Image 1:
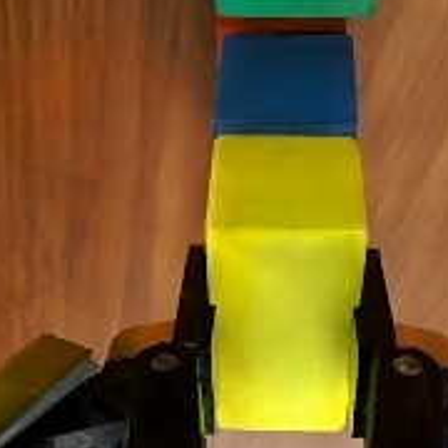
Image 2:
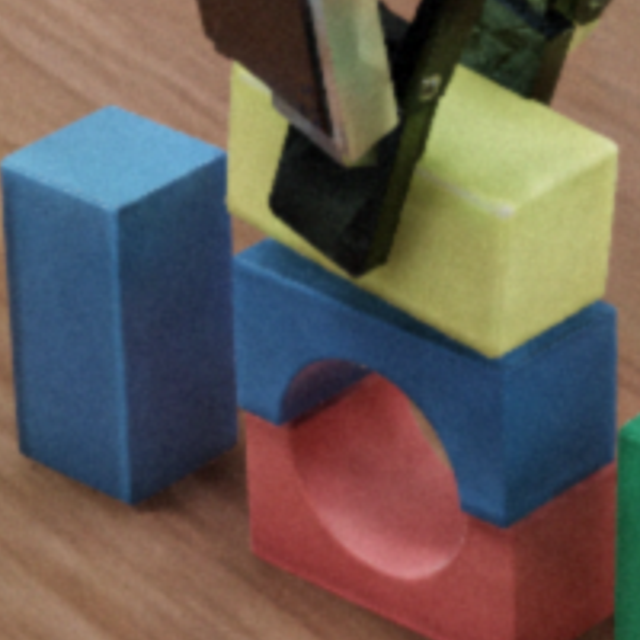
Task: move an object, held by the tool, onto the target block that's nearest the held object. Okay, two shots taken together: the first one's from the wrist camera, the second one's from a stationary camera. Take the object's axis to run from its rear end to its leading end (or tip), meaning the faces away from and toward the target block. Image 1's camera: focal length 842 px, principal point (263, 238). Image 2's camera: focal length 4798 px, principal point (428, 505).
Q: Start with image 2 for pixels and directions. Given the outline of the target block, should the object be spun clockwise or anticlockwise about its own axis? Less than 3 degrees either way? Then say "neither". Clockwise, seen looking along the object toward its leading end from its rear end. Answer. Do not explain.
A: neither
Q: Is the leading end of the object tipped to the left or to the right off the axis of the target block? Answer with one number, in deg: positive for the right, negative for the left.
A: -4
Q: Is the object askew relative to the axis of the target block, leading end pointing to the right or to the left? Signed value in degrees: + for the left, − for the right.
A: 4
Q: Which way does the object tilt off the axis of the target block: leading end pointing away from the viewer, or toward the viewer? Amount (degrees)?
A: 4 degrees away
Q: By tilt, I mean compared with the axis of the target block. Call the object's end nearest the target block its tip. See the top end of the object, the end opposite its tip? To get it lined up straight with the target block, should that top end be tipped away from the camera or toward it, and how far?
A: Away from the camera, 4 degrees.
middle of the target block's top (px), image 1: (282, 224)
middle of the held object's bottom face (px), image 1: (283, 243)
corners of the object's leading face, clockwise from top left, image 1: (214, 131), (358, 134), (338, 333), (222, 330)
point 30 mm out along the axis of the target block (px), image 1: (281, 334)
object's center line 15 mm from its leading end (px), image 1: (282, 291)
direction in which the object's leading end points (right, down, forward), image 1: [0.02, -0.68, 0.73]
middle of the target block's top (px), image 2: (422, 280)
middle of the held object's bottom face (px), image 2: (413, 255)
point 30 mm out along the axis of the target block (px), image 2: (420, 117)
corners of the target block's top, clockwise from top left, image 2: (226, 255), (346, 190), (622, 305), (503, 375)
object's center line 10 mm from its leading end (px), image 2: (417, 203)
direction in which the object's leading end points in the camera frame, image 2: [-0.06, 0.81, 0.59]
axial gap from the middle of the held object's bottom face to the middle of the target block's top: 4 mm
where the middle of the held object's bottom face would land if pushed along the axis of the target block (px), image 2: (413, 276)
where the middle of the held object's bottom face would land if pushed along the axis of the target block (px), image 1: (283, 229)
